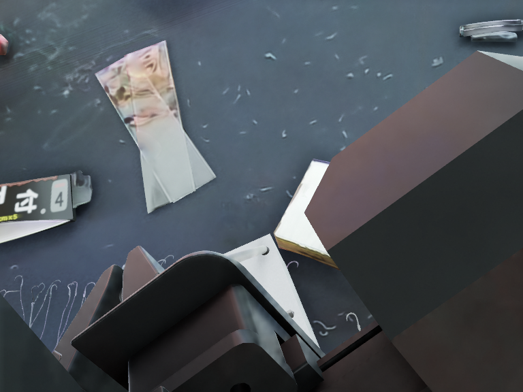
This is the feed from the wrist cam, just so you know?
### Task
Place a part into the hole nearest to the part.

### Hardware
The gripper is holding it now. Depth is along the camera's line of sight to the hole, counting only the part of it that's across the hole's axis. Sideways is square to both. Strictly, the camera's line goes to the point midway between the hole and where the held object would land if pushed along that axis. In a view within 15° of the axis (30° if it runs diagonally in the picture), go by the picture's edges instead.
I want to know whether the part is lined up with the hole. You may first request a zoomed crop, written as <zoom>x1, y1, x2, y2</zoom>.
<zoom>210, 180, 310, 280</zoom>
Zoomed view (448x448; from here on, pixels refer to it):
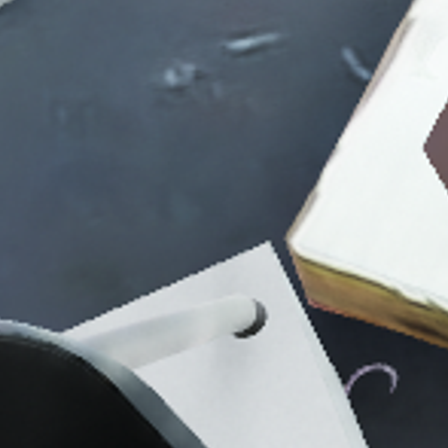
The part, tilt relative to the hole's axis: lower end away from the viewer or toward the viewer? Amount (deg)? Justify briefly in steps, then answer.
Lower end at [238, 312]
50 mm back along its center line: [177, 333]
If it were straight, that would be at [130, 114]
The difference has a component of 173.5 px toward the viewer
At about 6.49 px/mm, that's 173.5 / 6.49 = 26.7 mm
Its tail end leans asin(26.7 / 50) = 32° that way, so its lower end points away from the viewer
=> 32° away
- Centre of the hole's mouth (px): [245, 318]
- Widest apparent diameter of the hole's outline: 45 px
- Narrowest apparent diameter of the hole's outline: 38 px
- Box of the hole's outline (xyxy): [223, 298, 267, 338]
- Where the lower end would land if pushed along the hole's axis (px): [242, 319]
